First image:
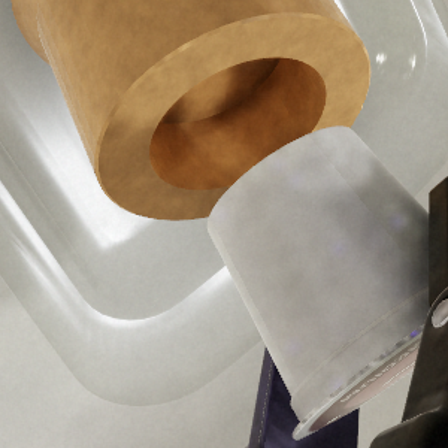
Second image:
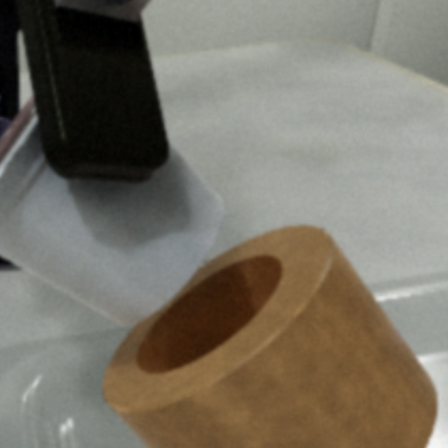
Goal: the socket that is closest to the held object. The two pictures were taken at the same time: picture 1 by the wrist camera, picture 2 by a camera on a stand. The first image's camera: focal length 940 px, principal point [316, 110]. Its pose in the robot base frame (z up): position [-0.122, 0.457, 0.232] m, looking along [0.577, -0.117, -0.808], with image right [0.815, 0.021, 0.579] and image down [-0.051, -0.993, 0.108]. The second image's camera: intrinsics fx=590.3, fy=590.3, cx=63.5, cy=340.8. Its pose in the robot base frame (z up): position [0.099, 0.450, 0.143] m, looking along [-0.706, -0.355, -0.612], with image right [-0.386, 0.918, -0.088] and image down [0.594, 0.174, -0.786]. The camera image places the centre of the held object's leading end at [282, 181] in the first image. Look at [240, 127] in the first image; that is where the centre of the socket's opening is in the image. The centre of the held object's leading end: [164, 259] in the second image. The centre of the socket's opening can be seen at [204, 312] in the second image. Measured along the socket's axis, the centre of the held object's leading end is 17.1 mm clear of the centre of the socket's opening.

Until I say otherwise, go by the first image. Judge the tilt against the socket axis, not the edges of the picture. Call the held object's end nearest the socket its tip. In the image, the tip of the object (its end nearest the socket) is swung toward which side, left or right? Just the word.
left
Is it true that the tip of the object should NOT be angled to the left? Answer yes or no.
yes
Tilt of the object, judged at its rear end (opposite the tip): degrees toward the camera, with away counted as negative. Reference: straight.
-12°
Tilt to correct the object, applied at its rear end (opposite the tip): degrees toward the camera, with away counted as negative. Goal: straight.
12°
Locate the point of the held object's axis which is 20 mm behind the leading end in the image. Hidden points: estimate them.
[336, 260]
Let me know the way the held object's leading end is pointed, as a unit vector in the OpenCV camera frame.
[-0.55, -0.76, 0.35]
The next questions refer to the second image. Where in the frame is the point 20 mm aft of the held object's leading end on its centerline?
[97, 206]
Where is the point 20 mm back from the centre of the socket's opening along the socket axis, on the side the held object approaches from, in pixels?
[153, 249]
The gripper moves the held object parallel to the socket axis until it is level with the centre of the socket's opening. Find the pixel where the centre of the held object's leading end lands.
[208, 313]
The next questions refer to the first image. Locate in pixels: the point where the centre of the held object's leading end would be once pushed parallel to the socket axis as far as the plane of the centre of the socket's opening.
[249, 122]
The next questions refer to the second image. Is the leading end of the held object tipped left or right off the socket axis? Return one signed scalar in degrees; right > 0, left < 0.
11
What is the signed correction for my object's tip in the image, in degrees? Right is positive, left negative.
-11°
